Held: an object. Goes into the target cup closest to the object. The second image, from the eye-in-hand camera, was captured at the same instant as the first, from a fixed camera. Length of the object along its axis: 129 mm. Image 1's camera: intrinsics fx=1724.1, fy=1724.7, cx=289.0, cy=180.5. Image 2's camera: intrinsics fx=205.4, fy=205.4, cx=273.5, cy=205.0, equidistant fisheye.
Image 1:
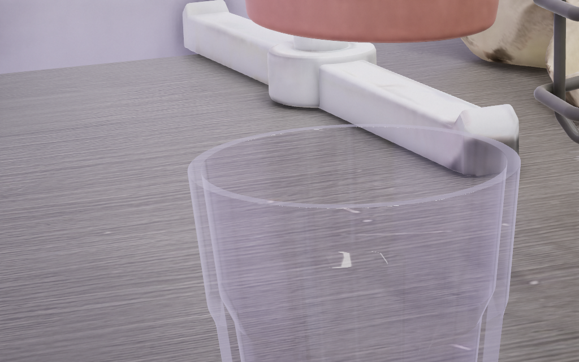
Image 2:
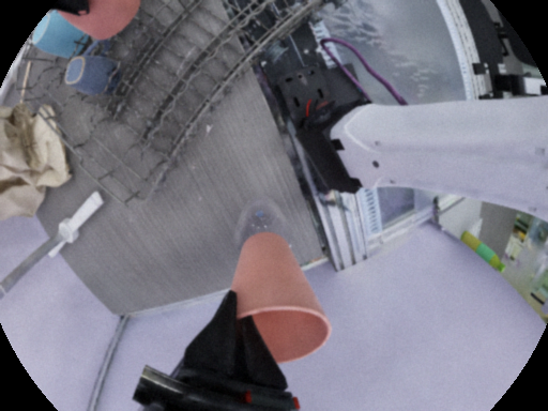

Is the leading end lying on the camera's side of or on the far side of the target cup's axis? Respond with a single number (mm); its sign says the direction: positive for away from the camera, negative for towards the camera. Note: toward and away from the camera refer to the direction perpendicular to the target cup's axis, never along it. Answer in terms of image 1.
-1
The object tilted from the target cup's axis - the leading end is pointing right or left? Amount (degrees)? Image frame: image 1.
left, 3 degrees
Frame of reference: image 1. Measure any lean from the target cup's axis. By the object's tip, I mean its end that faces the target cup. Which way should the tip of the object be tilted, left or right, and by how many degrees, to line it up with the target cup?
Right, 3 degrees
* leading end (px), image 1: (370, 23)
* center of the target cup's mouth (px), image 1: (353, 162)
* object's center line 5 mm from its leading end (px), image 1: (371, 3)
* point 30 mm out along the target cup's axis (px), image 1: (350, 44)
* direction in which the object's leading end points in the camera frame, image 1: [-0.02, 0.96, 0.26]
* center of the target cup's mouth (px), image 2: (263, 240)
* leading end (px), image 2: (265, 252)
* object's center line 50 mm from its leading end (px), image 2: (268, 278)
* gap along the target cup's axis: 35 mm
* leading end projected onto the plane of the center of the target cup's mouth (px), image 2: (264, 237)
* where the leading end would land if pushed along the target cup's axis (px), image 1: (374, 162)
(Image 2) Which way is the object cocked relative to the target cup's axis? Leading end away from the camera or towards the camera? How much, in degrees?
away, 3 degrees
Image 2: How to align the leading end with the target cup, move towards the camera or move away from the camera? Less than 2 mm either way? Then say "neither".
away
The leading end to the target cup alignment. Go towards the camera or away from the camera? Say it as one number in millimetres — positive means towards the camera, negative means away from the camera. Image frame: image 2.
-5
